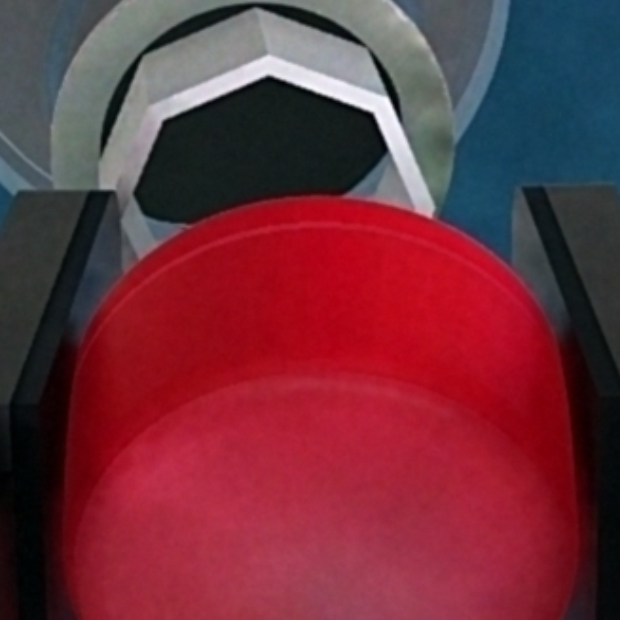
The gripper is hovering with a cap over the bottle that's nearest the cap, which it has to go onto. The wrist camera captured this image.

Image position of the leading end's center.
(318, 402)

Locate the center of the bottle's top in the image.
(269, 214)

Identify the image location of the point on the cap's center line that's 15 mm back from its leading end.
(321, 570)

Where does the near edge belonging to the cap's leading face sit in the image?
(266, 197)

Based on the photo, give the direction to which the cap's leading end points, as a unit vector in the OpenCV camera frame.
[-0.01, -0.42, 0.91]

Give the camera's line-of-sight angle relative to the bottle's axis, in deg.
23°

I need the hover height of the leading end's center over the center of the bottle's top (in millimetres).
30.5 mm

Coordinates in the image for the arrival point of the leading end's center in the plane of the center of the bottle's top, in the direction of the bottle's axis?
(275, 215)

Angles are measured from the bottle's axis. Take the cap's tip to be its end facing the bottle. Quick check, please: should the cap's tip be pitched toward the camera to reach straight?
No

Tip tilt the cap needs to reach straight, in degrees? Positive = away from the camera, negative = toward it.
+9°

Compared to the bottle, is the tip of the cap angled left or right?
Right.

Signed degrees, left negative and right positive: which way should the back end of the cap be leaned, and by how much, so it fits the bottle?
+8°
